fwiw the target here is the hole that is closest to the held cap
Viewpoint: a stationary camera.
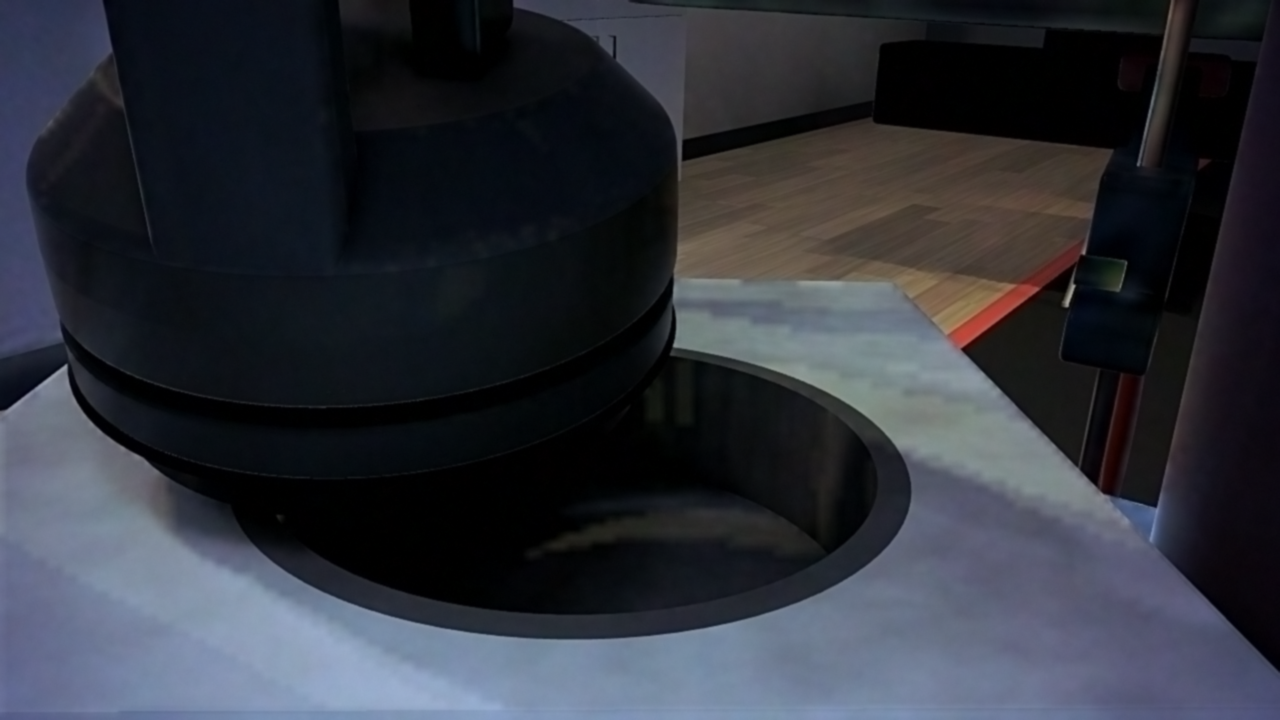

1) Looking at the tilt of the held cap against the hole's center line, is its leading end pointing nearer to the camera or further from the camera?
Further
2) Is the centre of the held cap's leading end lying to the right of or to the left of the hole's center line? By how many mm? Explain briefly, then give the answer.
Leading end at (392, 357), hole at (576, 446)
Gap along the axis ≈ 9.4 mm
Pushed straight in, it lands at (395, 419)
Its miss has a component of 181.1 px to the left
Scale that way ≈ 7.29 px/mm
Offset = 181.1 / 7.29 = 24.8 mm
Final answer: Left, 24.8 mm
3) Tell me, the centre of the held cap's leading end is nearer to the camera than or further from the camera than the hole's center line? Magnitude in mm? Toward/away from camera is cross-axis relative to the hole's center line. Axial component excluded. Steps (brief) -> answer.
Leading end at (392, 357), hole at (576, 446)
Gap along the axis ≈ 9.4 mm
Pushed straight in, it lands at (395, 419)
Its miss has a component of 32.2 px further from the camera
Scale that way ≈ 2.95 px/mm
Offset = 32.2 / 2.95 = 10.9 mm
Final answer: Further, 10.9 mm
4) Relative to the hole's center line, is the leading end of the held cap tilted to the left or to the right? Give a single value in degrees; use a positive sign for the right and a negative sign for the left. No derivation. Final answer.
2
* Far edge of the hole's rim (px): (556, 347)
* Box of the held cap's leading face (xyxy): [119, 249, 641, 519]
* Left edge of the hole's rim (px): (269, 455)
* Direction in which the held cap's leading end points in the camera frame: [-0.03, 0.85, 0.52]
